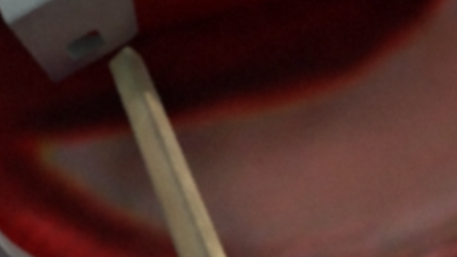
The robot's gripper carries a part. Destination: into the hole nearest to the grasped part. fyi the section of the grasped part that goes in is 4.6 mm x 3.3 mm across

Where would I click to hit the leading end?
(124, 60)
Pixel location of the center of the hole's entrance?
(85, 45)
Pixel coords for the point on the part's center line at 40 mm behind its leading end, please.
(188, 220)
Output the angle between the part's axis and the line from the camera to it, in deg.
32.2 degrees
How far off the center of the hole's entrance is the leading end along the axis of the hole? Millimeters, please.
3 mm
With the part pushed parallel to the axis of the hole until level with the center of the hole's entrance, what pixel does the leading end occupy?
(116, 46)
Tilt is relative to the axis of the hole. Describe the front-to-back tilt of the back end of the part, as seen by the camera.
Leaning toward the camera
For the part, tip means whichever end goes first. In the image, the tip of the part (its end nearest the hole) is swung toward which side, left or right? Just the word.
right
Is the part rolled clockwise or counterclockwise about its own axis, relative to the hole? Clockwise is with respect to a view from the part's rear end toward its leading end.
counterclockwise
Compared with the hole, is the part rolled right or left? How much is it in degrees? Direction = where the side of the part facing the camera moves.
left, 17.8 degrees
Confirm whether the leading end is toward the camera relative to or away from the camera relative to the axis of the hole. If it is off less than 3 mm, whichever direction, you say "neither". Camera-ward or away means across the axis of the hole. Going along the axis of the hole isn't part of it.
away
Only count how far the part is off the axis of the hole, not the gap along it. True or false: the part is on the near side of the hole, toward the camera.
False
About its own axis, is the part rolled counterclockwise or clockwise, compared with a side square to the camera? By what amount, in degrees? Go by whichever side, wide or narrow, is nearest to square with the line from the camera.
counterclockwise, 25.7 degrees
